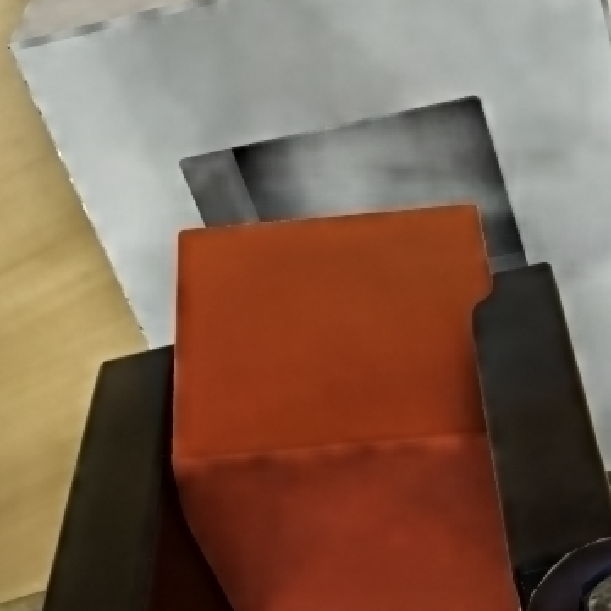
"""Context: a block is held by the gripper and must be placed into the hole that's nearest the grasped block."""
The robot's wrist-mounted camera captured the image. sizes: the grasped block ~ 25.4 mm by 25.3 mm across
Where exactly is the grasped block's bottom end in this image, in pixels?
[337, 320]
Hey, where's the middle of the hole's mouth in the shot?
[368, 252]
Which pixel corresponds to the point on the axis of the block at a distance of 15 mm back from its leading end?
[348, 450]
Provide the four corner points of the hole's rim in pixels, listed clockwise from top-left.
[177, 159], [478, 94], [549, 339], [273, 389]
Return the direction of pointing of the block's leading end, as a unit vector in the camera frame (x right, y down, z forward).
[-0.06, -0.65, 0.76]
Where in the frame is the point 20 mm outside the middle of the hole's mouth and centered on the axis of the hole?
[353, 394]
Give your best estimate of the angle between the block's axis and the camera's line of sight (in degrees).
45
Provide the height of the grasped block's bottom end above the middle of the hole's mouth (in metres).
0.0101
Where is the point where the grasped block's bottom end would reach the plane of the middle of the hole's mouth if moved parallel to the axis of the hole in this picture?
[346, 252]
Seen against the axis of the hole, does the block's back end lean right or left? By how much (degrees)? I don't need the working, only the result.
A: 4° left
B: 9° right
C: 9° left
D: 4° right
B
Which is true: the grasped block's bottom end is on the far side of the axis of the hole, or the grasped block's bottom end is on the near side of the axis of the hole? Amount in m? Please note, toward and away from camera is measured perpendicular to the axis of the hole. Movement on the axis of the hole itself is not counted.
0.0004 m to the far side
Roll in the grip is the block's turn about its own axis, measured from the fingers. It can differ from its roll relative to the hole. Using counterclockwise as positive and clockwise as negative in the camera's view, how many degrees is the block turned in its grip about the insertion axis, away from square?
-11°
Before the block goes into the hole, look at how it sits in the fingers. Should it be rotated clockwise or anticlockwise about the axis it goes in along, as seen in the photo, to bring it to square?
It should be rotated anticlockwise.
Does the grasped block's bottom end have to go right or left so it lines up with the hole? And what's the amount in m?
0.0021 m right
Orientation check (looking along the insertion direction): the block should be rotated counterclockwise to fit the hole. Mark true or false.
True
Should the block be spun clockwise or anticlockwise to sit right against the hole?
anticlockwise
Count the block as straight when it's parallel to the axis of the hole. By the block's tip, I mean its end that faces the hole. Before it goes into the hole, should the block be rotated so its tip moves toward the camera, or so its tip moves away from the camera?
It should be rotated so its tip moves away from the camera.
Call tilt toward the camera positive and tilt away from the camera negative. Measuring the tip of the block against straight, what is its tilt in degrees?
+6°
